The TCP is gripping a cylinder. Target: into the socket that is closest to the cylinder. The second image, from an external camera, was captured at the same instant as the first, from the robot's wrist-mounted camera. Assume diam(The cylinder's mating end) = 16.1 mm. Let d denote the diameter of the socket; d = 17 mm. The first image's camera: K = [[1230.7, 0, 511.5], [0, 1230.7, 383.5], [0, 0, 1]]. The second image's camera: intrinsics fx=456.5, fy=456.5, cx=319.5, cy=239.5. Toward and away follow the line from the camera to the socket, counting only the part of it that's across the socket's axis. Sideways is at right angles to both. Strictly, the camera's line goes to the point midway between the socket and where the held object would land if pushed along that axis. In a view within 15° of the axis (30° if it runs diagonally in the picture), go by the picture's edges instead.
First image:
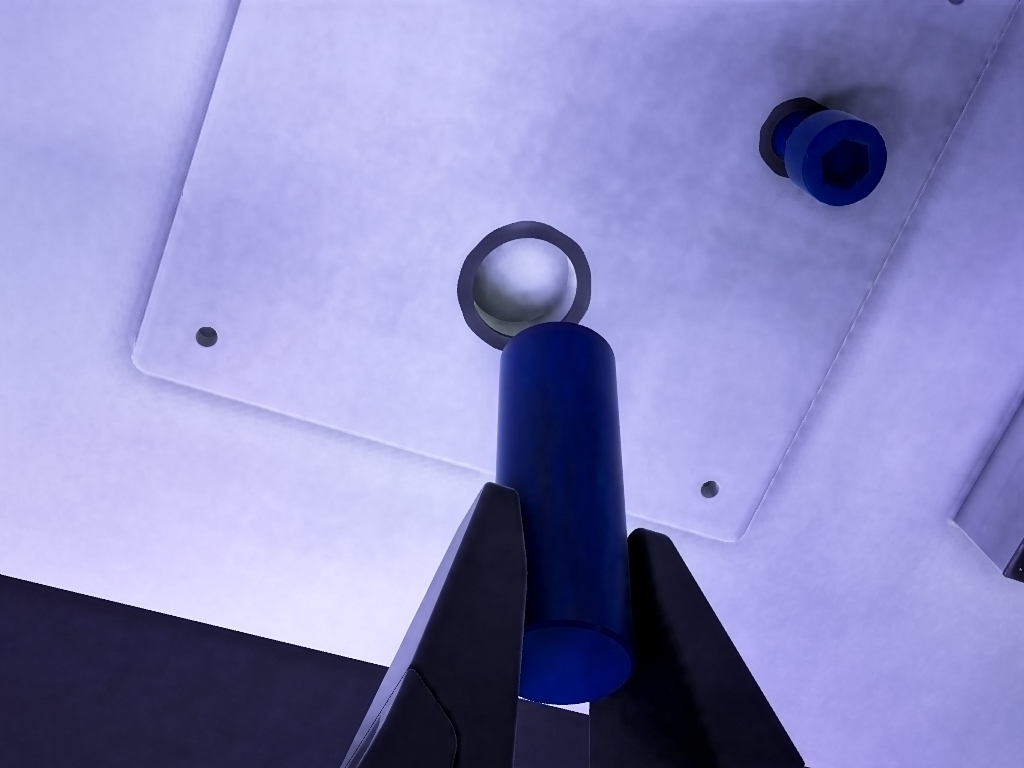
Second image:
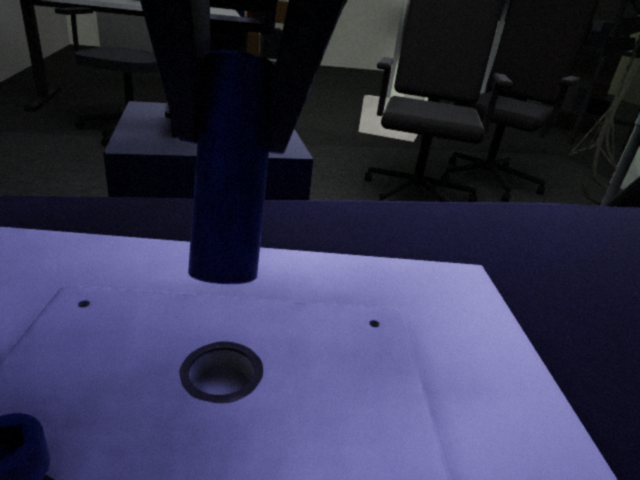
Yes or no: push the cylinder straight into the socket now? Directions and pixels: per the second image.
No. Tilt the cylinder's rear end 4 degrees left and 21 degrees closer to the camera, pivoting on its leading end. Shift the cylinder 1 mm closer to the camera. Then push it straight in.
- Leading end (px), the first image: [557, 363]
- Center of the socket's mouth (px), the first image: [525, 289]
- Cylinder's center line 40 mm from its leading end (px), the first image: [561, 597]
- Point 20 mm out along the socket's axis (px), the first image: [546, 334]
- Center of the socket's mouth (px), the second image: [221, 369]
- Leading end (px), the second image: [223, 276]
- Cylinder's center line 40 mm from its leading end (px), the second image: [236, 104]
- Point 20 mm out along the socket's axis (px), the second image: [222, 310]
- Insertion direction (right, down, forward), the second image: [-0.11, 0.87, 0.48]
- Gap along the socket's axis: 30 mm
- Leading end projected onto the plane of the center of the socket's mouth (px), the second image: [222, 368]
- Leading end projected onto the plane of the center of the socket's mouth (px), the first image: [524, 292]
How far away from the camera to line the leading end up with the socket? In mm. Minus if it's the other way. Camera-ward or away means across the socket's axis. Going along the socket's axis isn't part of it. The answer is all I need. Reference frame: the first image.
0
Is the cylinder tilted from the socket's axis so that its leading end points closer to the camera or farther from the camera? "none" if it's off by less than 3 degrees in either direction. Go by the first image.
Closer
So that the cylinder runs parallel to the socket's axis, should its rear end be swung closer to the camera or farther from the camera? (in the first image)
Closer
